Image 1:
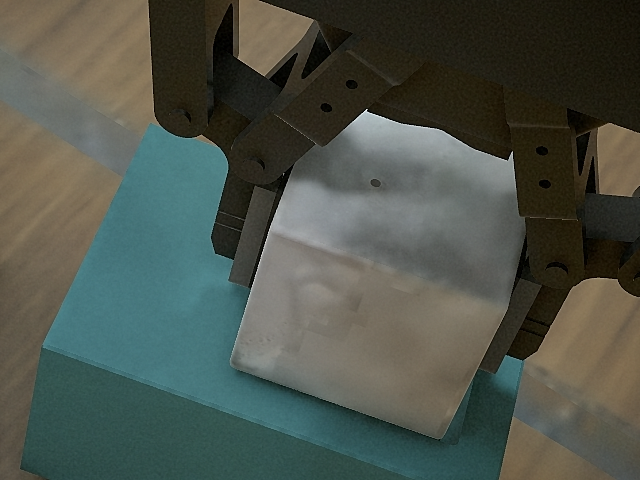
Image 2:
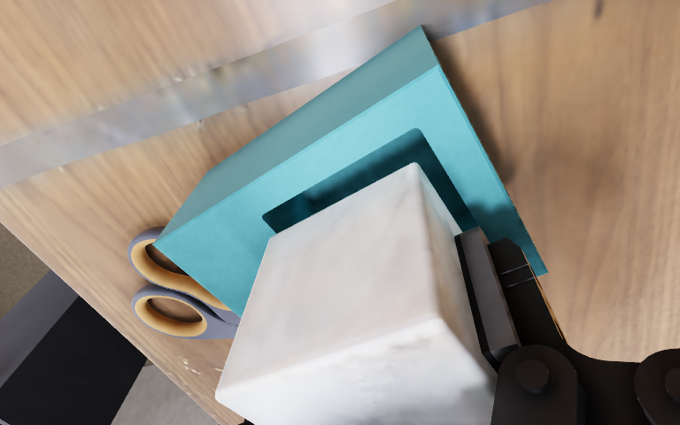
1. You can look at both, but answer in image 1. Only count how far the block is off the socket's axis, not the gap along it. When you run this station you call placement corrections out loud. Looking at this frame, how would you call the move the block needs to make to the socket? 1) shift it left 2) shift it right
2
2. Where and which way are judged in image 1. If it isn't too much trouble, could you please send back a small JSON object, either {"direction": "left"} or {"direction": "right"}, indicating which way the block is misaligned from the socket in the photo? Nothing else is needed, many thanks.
{"direction": "left"}
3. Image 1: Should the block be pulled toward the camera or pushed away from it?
pushed
